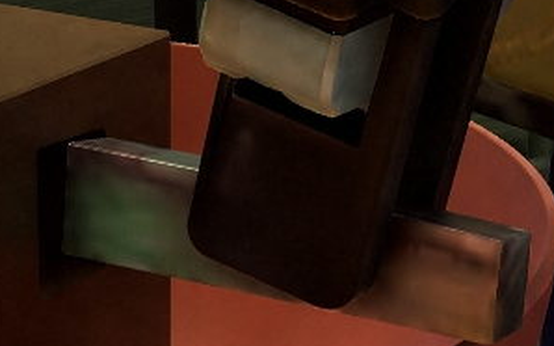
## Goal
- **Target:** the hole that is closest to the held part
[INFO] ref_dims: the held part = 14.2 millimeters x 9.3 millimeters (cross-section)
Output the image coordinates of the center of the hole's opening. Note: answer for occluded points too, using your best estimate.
x=73, y=210
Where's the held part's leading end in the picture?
x=84, y=192
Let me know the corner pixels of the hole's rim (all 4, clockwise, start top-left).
x=36, y=150, x=106, y=119, x=107, y=266, x=39, y=304
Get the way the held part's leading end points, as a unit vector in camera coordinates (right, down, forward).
[-0.93, -0.19, 0.32]
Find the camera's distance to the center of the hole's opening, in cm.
26.2 cm
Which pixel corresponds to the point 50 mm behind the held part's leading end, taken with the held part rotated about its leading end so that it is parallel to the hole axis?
x=457, y=264
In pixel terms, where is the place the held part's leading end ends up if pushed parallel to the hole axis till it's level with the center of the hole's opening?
x=70, y=189
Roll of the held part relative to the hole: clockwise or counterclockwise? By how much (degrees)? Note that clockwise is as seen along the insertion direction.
Clockwise, 6°
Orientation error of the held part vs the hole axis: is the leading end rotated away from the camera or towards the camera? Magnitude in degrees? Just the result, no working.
0°
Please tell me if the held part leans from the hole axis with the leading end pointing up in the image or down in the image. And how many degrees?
Up, 1°
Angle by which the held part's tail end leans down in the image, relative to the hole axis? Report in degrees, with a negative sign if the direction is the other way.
1
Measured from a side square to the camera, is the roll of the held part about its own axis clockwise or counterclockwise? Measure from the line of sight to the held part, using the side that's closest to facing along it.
Counterclockwise
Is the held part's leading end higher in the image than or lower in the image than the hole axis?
Higher
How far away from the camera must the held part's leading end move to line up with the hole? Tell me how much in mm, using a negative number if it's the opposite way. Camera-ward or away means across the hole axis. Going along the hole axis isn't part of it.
2
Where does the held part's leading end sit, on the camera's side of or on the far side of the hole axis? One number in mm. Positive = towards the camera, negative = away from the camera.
2
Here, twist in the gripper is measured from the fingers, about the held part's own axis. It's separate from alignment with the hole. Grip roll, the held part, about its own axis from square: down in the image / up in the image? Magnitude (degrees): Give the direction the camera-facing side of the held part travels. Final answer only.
Up, 8°
